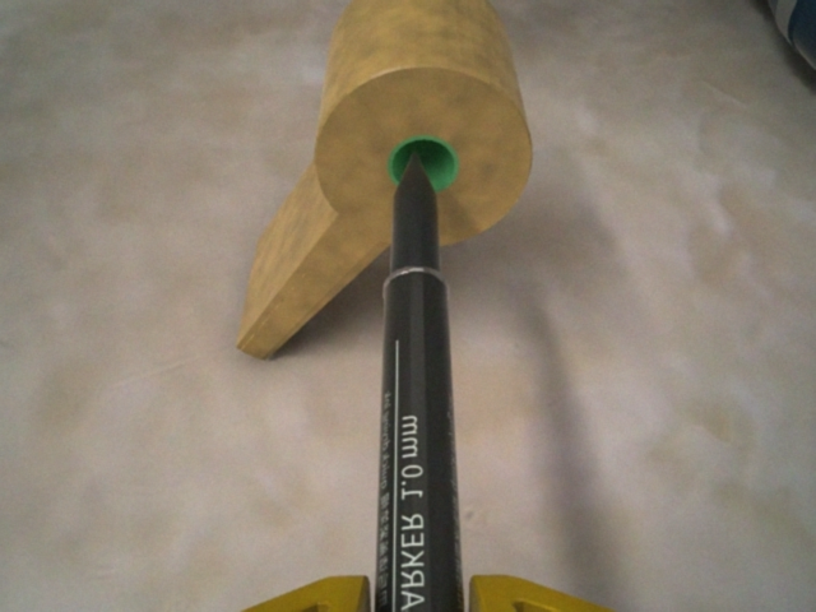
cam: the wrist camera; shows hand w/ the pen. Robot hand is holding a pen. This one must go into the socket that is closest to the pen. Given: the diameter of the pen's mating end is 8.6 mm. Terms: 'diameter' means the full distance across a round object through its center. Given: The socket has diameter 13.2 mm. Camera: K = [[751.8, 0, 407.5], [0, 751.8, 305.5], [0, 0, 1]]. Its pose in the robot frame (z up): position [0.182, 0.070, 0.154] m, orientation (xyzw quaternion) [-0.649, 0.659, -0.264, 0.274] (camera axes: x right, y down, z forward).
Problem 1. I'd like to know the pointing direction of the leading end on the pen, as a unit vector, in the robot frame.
[1.00, -0.01, 0.01]
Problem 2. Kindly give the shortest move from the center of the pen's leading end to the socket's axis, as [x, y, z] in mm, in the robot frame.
[0.0, -1.8, -5.5]
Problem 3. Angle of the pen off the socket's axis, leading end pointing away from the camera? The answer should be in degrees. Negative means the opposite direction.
0
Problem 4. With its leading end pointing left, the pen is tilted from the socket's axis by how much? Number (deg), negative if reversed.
-1
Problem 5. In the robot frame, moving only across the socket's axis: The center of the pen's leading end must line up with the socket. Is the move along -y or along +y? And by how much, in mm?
2 mm -y
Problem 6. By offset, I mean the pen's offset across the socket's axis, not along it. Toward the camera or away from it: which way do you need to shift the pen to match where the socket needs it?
Away
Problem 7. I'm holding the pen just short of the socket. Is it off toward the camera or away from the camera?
It's off toward the camera.
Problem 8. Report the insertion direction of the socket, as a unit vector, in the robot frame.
[1.00, 0.00, 0.00]
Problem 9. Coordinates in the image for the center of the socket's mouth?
x=423, y=166
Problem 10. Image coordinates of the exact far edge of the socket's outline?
x=424, y=192
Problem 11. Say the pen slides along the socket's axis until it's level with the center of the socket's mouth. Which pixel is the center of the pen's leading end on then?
x=414, y=144
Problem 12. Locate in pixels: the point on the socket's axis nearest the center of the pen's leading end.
x=423, y=174
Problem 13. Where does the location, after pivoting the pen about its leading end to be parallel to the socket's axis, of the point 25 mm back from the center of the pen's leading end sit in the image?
x=416, y=230
